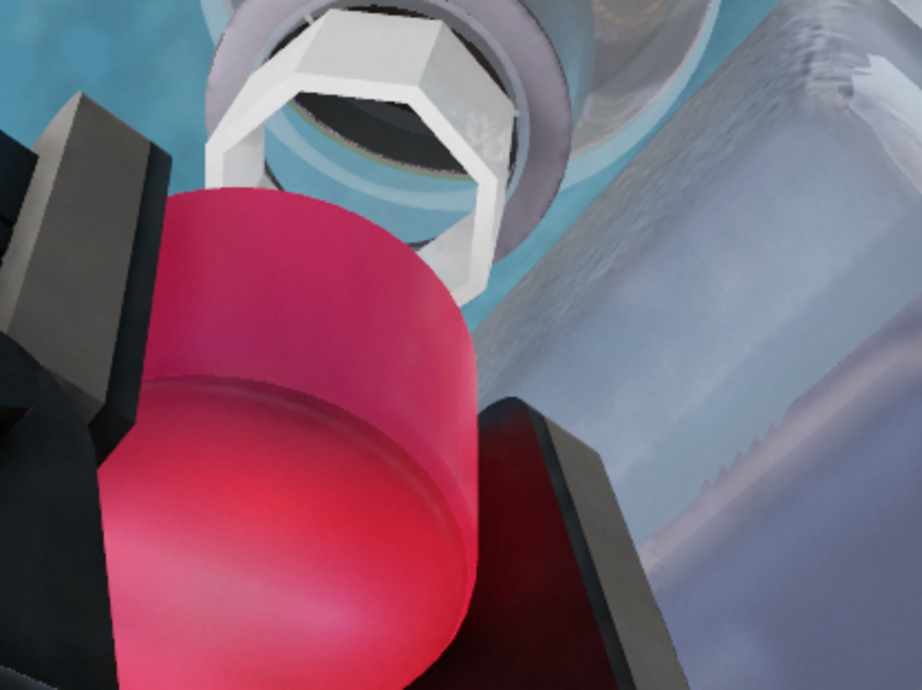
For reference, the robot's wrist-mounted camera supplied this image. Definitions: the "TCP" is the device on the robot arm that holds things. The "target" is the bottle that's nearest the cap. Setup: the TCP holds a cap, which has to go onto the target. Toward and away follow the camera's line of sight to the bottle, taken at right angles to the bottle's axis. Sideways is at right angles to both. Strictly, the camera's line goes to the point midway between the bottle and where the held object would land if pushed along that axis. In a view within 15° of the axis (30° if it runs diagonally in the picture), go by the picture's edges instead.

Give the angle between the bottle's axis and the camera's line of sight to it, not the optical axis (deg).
26
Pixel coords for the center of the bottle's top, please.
(347, 217)
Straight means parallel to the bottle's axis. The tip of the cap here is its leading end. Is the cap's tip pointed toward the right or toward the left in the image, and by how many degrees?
Toward the left, 8°
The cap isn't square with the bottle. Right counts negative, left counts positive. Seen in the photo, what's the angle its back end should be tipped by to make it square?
8°
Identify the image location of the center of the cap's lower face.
(253, 378)
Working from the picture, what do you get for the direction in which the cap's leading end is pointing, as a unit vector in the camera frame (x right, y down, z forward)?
[0.06, -0.60, 0.80]
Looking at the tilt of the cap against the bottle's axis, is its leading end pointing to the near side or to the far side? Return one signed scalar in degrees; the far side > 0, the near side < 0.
-5
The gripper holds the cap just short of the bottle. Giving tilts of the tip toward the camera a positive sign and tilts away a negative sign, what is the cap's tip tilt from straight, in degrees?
+5°
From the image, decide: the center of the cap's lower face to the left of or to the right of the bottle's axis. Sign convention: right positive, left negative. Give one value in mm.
-1.6
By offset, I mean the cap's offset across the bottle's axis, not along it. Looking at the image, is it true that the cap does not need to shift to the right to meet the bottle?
No
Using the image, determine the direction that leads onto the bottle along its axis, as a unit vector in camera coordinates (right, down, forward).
[0.16, -0.48, 0.86]
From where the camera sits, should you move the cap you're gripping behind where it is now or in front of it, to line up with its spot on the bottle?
In front
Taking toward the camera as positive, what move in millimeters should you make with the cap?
2.3 mm
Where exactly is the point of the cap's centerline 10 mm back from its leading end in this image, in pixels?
(237, 476)
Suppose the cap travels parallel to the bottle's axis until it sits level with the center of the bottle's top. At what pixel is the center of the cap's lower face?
(317, 234)
